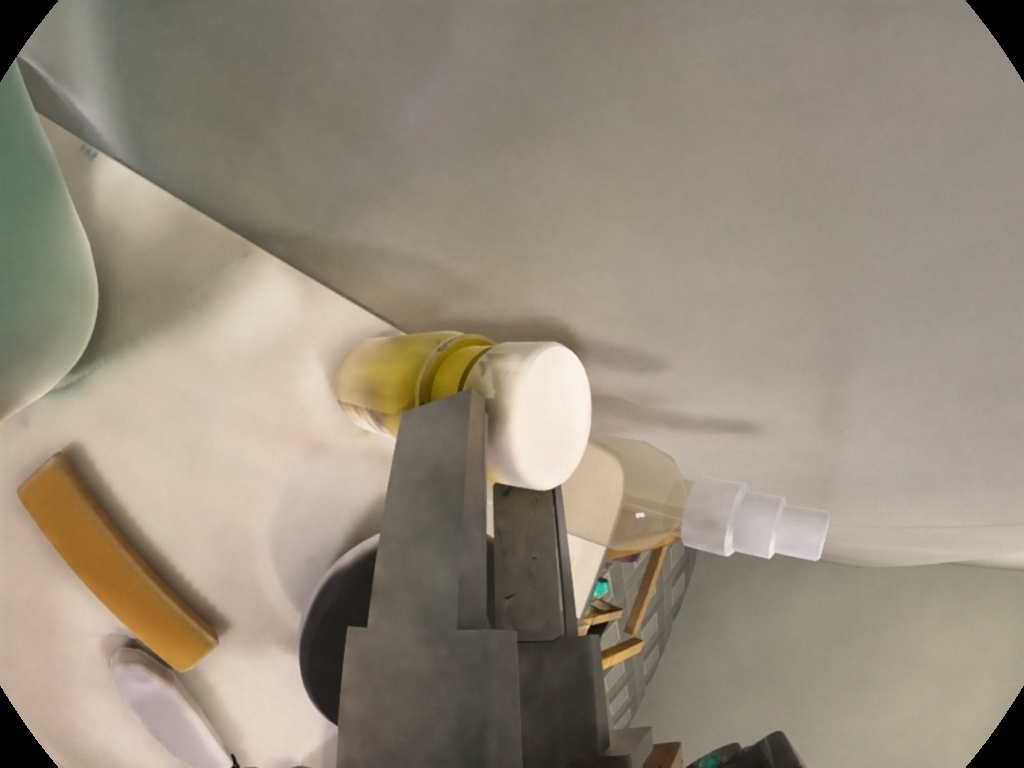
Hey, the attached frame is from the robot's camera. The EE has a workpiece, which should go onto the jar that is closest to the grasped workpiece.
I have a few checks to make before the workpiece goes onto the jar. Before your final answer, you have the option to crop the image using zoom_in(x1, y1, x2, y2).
zoom_in(330, 250, 600, 520)
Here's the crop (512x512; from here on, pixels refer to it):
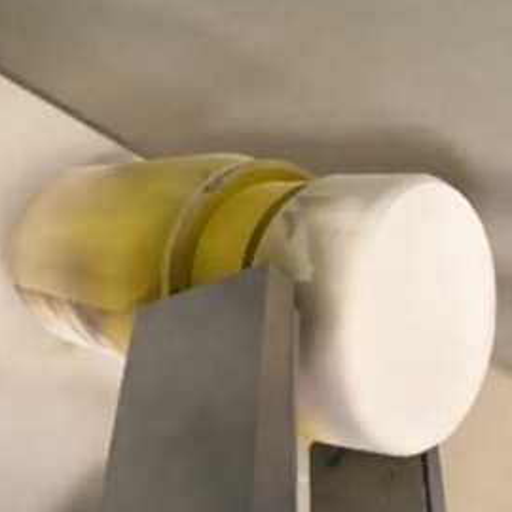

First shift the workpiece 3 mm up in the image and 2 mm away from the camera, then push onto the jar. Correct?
Not yet. Tilt the workpiece's rear end 3° down in the image and 9° toward the camera, pivoting on its leading end. Then make that move, and guide it straight on.

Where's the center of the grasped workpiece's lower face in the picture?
(334, 308)

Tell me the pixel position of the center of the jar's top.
(323, 284)

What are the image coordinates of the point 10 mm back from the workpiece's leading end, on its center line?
(405, 314)

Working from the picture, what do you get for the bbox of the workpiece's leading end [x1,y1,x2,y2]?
[239, 175, 407, 439]

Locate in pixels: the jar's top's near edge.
(239, 271)

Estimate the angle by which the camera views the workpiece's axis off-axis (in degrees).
51

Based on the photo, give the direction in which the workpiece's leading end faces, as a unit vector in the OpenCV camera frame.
[-0.79, -0.02, 0.62]

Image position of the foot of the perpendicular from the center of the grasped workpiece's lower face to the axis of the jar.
(352, 287)

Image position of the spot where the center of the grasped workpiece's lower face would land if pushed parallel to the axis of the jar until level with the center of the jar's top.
(306, 304)
